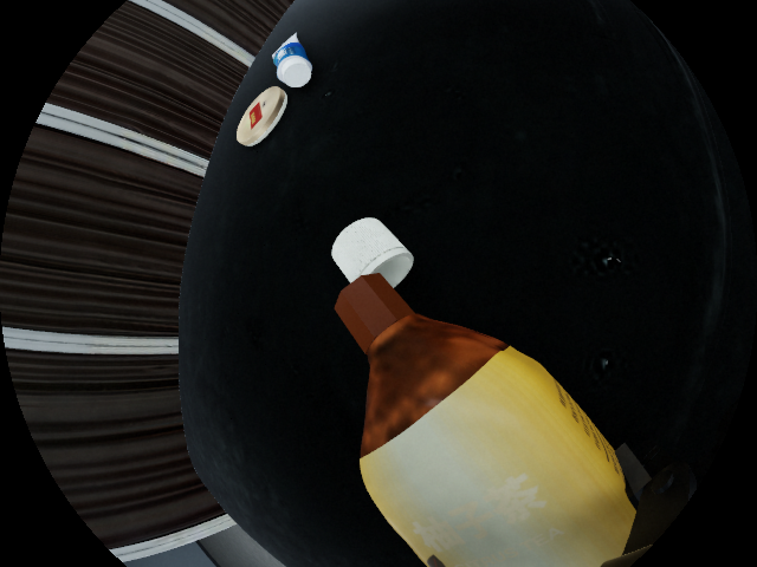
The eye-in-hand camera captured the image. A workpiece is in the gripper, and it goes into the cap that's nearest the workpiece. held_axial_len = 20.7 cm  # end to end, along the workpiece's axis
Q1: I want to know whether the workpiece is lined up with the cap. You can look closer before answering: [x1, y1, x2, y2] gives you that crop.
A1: [230, 230, 480, 480]
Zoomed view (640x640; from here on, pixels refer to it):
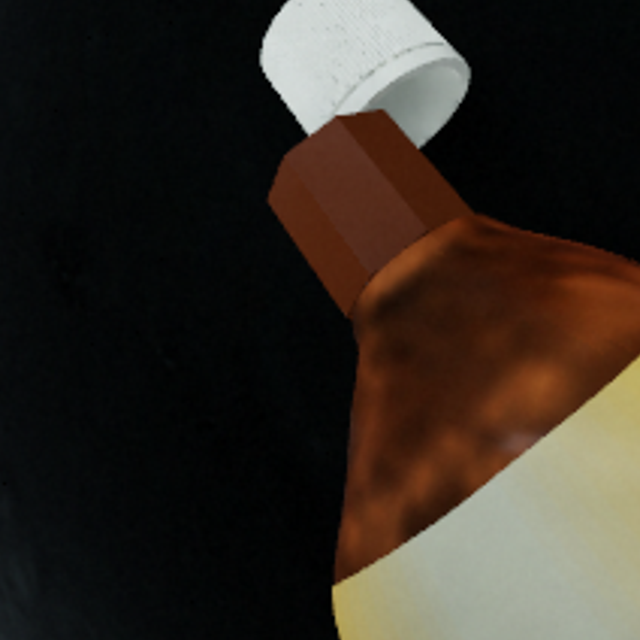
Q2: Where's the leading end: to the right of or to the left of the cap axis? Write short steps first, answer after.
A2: Leading end at (335, 166), cap at (403, 121)
Gap along the axis ≈ 4.2 mm
Pushed straight in, it lands at (320, 146)
Its miss has a component of 81.4 px left
Scale that way ≈ 6.14 px/mm
Offset = 81.4 / 6.14 = 13.3 mm
Answer: left
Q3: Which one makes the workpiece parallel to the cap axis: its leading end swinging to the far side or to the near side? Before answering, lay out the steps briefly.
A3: If it were straight, the workpiece would be seen about 66° from end-on
It's seen about 60° from end-on
Its rear end leans 66 - 60 = 6° to the near side, so its leading end points to the far side
Answer: near side
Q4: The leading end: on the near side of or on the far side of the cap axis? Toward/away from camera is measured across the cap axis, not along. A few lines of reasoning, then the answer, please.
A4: Leading end at (335, 166), cap at (403, 121)
Gap along the axis ≈ 4.2 mm
Pushed straight in, it lands at (320, 146)
Its miss has a component of 32.2 px to the near side
Scale that way ≈ 2.61 px/mm
Offset = 32.2 / 2.61 = 12.3 mm
Answer: near side
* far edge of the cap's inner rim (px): (417, 144)
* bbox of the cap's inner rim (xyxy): [344, 66, 460, 170]
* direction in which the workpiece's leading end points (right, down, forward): [-0.56, -0.66, 0.50]
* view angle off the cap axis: 66°
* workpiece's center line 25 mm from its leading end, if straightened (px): (433, 297)
